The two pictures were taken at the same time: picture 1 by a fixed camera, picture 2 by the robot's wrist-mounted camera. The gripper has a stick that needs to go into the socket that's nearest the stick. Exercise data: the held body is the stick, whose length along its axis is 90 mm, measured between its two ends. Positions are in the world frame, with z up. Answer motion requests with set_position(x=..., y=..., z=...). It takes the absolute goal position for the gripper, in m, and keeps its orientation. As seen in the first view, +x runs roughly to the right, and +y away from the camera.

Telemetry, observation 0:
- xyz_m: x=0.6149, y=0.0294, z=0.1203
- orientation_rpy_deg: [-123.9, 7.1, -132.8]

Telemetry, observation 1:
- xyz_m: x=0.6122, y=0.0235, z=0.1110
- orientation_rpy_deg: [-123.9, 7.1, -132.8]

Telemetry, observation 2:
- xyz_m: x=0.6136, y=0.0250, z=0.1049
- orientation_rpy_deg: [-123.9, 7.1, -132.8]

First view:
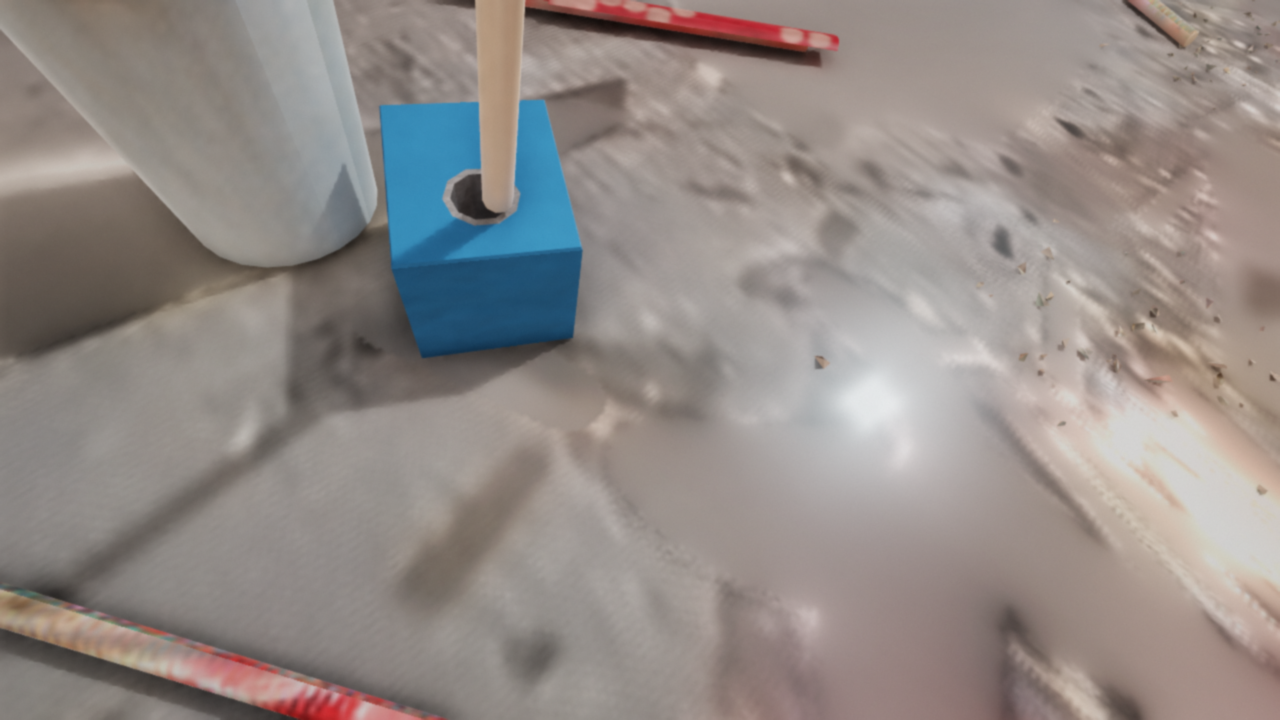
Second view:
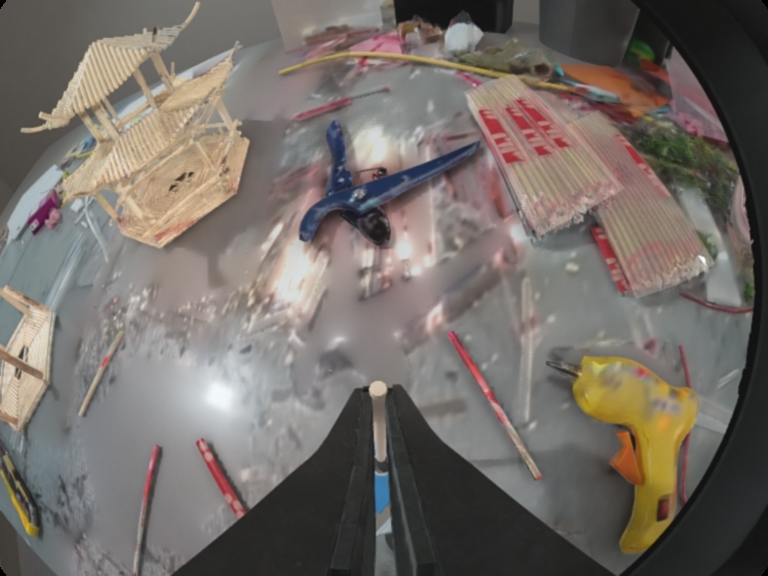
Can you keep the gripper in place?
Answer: set_position(x=0.6136, y=0.0250, z=0.1049)

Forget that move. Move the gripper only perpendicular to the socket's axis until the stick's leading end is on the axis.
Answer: set_position(x=0.6108, y=0.0275, z=0.1049)

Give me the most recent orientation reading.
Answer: [-123.9, 7.1, -132.8]

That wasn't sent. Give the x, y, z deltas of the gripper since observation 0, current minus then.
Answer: x=-0.0013, y=-0.0044, z=-0.0154
